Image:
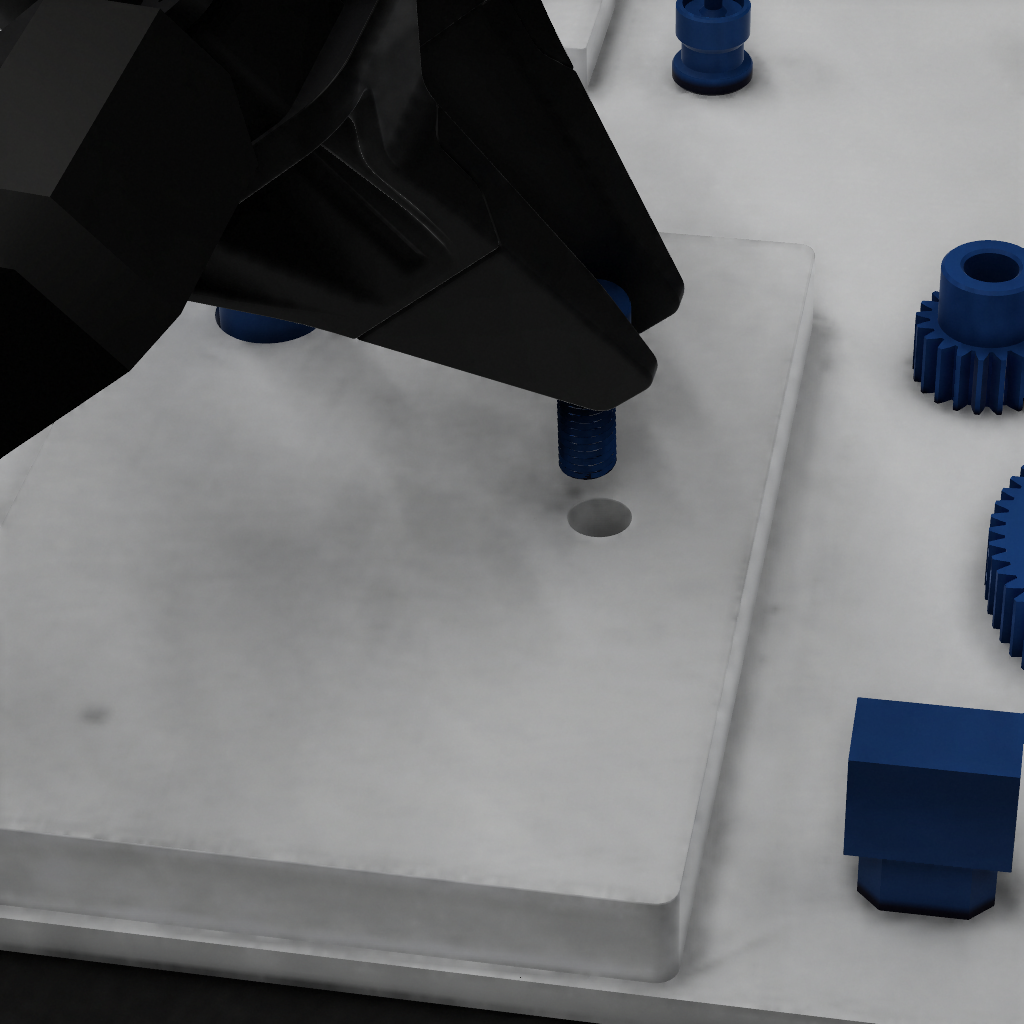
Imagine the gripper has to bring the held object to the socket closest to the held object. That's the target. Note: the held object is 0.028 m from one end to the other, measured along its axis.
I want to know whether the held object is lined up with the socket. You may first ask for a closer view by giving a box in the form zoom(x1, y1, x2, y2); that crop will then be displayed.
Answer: zoom(500, 400, 700, 600)
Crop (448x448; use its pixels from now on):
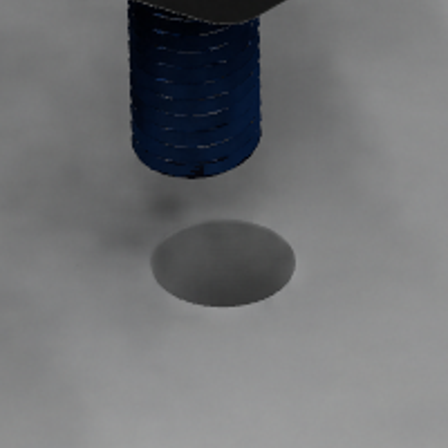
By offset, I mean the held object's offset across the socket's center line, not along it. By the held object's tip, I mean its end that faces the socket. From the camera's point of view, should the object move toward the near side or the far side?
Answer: Toward the near side.
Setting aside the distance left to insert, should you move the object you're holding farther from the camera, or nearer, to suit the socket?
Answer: Nearer
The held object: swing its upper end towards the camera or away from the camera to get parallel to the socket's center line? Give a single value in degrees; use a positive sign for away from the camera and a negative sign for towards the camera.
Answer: 4
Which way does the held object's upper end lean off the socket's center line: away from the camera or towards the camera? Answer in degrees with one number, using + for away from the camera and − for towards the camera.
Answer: -4
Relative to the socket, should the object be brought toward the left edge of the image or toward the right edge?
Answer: It should be brought toward the right edge.
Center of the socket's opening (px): (223, 261)
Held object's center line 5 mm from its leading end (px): (194, 78)
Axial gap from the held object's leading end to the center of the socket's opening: 7.0 mm
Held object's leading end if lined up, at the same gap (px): (222, 172)
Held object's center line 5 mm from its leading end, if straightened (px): (195, 75)
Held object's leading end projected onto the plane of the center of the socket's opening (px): (197, 228)
